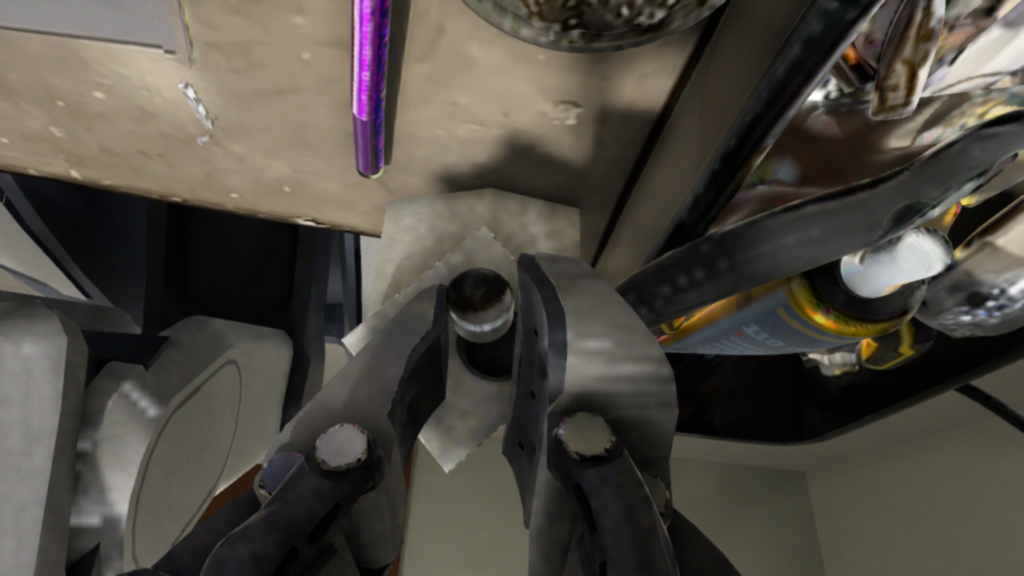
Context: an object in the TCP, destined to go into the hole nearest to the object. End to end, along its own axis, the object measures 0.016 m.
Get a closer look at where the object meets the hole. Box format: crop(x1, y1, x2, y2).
crop(390, 230, 580, 420)
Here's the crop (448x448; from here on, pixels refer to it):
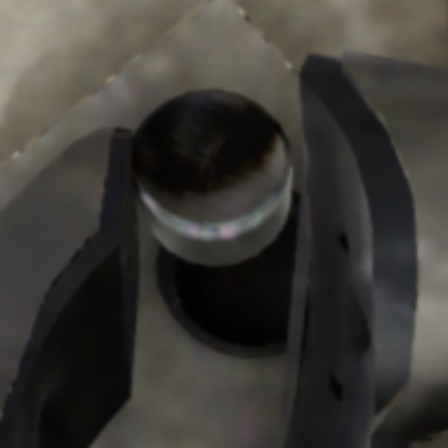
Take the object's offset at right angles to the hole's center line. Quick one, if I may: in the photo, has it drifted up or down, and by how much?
Up, 4.6 mm
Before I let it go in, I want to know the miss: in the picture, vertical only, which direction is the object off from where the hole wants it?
Up
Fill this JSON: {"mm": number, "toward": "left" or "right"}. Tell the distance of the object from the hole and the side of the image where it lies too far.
{"mm": 3.3, "toward": "left"}
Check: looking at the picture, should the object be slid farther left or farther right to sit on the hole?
Farther right
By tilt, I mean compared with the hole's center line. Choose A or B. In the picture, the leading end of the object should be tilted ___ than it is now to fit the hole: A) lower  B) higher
B
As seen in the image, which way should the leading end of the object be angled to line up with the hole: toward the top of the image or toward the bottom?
top
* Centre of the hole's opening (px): (252, 267)
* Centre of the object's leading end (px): (216, 200)
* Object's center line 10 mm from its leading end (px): (213, 175)
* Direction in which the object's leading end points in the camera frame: [-0.03, 0.28, 0.96]
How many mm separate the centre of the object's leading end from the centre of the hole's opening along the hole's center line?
Can't tell exactly when looking along the axis: about 13 to 29 mm. A look from the side would help.
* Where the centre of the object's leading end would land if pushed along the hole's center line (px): (222, 226)
